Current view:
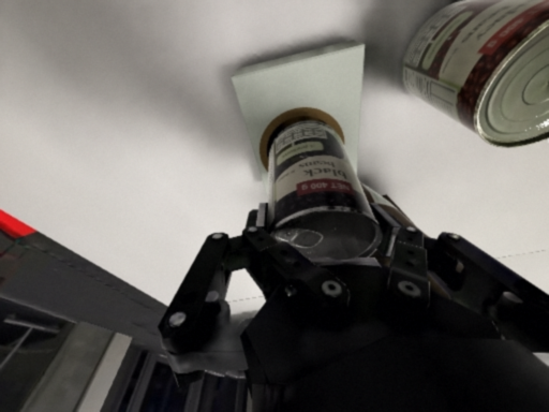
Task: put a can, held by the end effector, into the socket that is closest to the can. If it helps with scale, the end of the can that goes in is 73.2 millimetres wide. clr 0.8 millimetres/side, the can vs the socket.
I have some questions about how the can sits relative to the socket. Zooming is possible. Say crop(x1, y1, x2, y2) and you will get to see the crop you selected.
crop(180, 80, 390, 290)
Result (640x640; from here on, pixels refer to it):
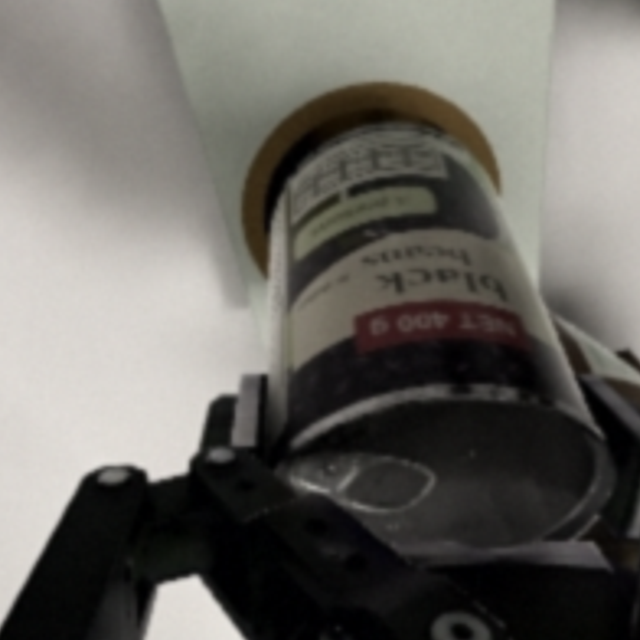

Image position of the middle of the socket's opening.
[369, 217]

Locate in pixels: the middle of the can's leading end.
[381, 229]

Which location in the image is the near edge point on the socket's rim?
[350, 112]

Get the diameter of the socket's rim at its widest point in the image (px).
217 px

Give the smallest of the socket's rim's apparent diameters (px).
192 px

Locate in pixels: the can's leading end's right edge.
[492, 205]

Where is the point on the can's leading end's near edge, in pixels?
[364, 126]

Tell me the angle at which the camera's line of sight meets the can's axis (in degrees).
35 degrees

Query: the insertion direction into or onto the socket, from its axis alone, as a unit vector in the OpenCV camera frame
[0.02, -0.68, 0.74]

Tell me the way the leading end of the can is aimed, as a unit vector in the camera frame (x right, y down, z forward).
[-0.01, -0.73, 0.68]

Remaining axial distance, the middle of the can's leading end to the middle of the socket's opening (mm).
16.4 mm

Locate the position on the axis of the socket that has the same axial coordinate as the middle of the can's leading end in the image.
[373, 241]

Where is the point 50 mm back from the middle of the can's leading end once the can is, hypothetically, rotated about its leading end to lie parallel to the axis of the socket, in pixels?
[398, 321]

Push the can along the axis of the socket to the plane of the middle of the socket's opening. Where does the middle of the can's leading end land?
[377, 205]

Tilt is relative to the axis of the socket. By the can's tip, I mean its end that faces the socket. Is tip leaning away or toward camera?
toward

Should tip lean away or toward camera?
away

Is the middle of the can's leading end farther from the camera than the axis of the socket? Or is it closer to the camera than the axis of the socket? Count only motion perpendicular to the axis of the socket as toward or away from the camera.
closer

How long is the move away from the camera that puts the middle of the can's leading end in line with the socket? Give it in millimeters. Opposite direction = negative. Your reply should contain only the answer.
+3.9
